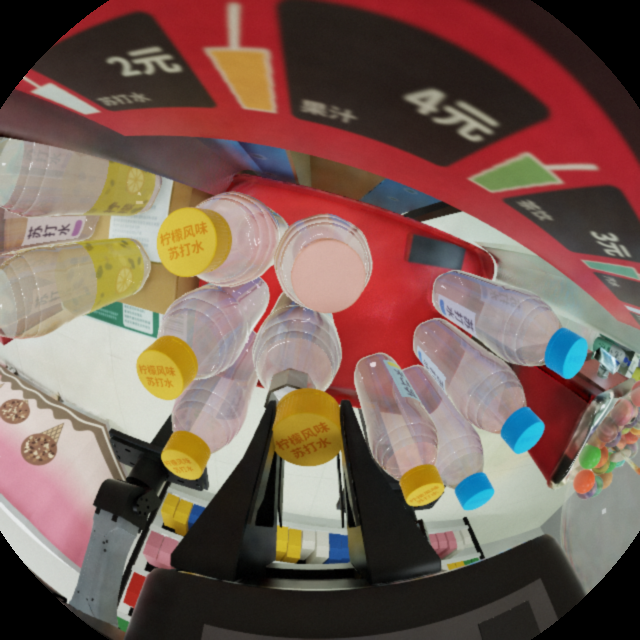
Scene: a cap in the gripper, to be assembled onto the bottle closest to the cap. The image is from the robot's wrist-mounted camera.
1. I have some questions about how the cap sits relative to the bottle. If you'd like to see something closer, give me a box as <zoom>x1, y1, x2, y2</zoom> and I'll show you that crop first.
<zoom>250, 350, 390, 490</zoom>
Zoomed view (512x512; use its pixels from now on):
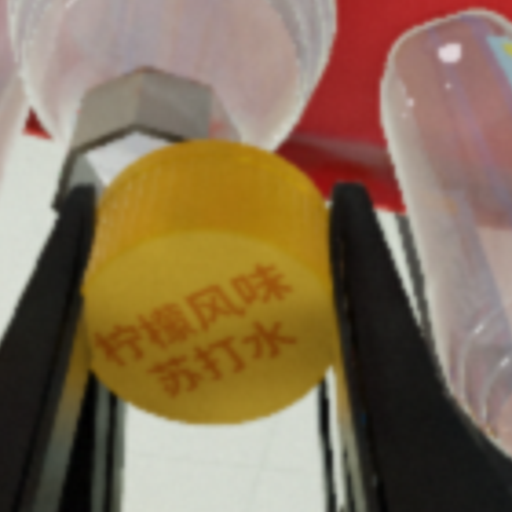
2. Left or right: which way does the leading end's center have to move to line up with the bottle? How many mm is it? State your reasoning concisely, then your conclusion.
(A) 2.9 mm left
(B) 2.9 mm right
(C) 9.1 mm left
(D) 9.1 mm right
Leading end at (212, 245), bottle at (145, 204)
Gap along the axis ≈ 7.4 mm
Pushed straight on, it lands at (213, 211)
Its miss has a component of 68.3 px right
Scale that way ≈ 7.49 px/mm
Offset = 68.3 / 7.49 = 9.1 mm
Answer: C
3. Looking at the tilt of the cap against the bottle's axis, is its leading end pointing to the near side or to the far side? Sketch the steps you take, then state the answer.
If it were straight, the cap would be seen about 39° from end-on
It's seen about 35° from end-on
Its tail end leans 39 - 35 = 4° to the near side, so its leading end points to the far side
Answer: far side
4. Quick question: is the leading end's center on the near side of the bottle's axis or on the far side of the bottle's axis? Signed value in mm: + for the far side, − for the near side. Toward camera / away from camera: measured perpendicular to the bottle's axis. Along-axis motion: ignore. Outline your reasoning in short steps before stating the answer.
Leading end at (212, 245), bottle at (145, 204)
Gap along the axis ≈ 7.4 mm
Pushed straight on, it lands at (213, 211)
Its miss has a component of 1.0 px to the far side
Scale that way ≈ 5.9 px/mm
Offset = 1.0 / 5.9 = 0.2 mm
Answer: 0.2
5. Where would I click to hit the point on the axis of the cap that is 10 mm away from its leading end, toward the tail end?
(210, 291)
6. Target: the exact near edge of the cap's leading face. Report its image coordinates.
(223, 139)
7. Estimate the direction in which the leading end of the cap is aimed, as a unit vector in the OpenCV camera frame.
[-0.01, -0.23, 0.97]
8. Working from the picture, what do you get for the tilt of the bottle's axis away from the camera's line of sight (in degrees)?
37
